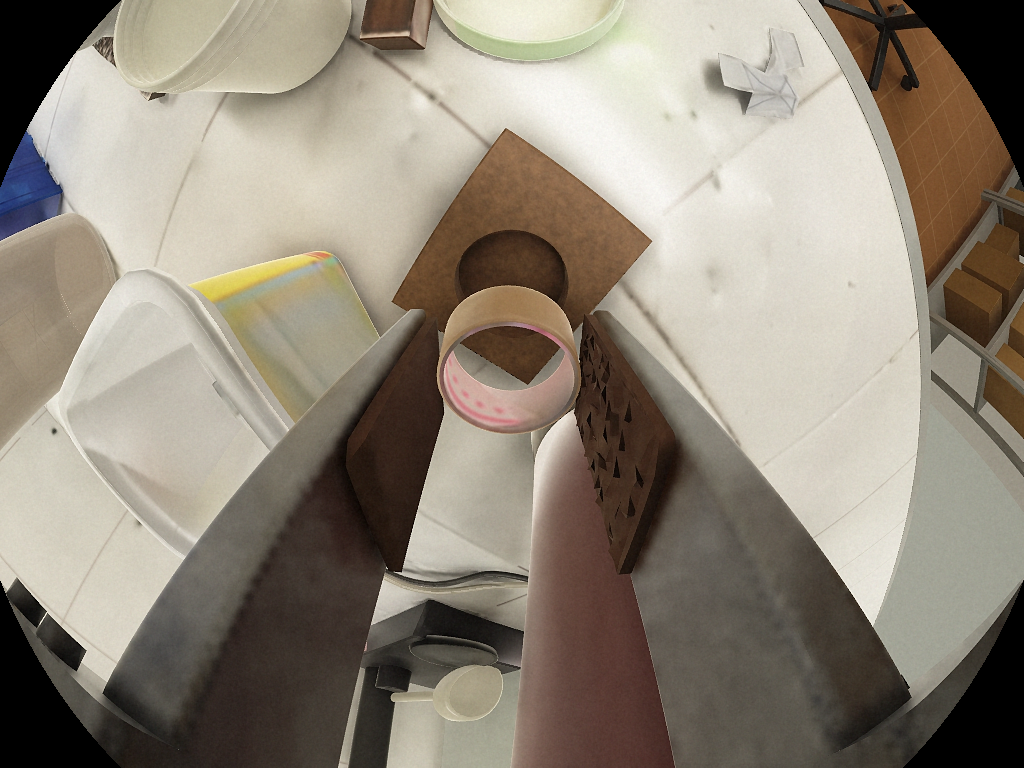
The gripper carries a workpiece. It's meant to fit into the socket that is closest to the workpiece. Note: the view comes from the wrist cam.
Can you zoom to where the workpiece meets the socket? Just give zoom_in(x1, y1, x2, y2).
zoom_in(380, 180, 650, 450)
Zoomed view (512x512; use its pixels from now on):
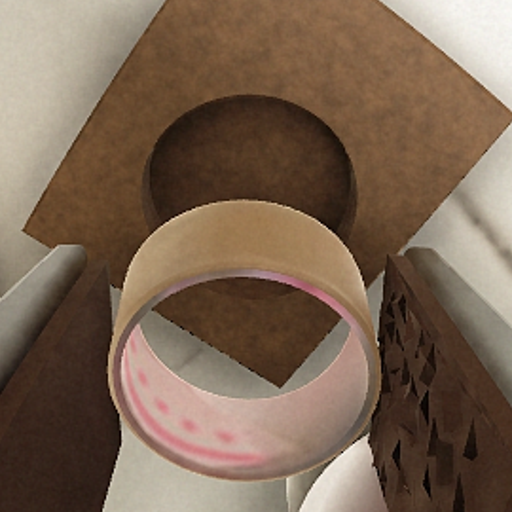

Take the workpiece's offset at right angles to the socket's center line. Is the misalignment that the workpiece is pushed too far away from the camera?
Yes

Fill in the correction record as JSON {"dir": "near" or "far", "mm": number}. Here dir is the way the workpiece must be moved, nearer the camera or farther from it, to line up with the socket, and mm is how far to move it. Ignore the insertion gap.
{"dir": "near", "mm": 4.3}

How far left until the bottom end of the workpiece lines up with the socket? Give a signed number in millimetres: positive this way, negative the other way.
-0.1

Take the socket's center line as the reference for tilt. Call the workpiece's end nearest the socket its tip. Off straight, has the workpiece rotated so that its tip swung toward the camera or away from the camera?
Toward the camera

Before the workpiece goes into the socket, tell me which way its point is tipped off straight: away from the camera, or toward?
Toward

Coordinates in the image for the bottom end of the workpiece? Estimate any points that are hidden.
[243, 313]

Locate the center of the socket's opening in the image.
[248, 202]

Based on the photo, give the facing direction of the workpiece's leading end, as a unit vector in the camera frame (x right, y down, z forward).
[0.00, -0.60, 0.80]

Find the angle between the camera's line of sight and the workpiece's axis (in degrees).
31

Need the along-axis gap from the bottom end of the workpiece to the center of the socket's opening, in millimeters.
33.4

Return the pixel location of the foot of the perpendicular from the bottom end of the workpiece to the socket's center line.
[245, 283]

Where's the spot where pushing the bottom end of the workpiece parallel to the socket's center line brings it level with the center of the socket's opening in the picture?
[247, 226]
